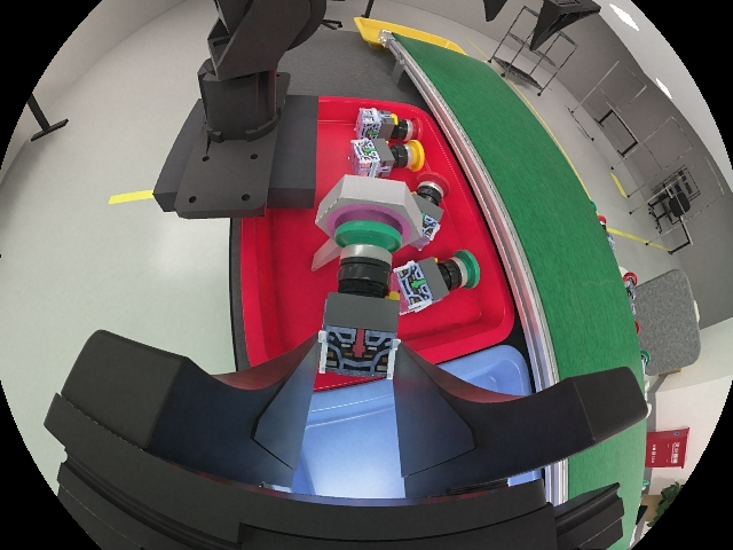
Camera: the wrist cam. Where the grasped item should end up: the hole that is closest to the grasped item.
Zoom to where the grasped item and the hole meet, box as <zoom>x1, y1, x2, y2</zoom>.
<zoom>230, 180, 490, 440</zoom>
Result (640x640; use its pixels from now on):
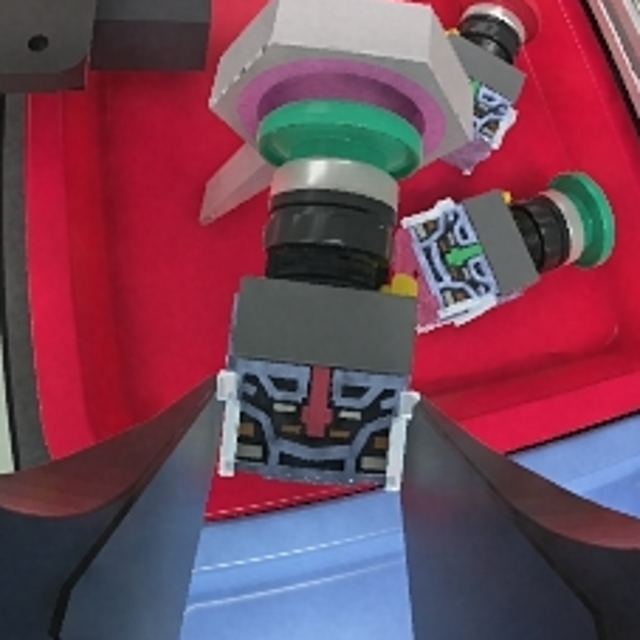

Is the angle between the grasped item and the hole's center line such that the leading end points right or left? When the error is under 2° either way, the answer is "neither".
neither

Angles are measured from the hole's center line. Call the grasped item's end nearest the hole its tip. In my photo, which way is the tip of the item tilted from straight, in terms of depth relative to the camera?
Toward the camera

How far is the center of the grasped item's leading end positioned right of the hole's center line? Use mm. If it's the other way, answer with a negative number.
0
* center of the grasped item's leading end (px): (341, 126)
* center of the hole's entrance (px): (340, 123)
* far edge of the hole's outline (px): (335, 163)
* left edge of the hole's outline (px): (257, 113)
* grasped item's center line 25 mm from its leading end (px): (330, 227)
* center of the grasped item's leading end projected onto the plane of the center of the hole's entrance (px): (343, 116)
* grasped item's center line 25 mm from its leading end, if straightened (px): (330, 222)
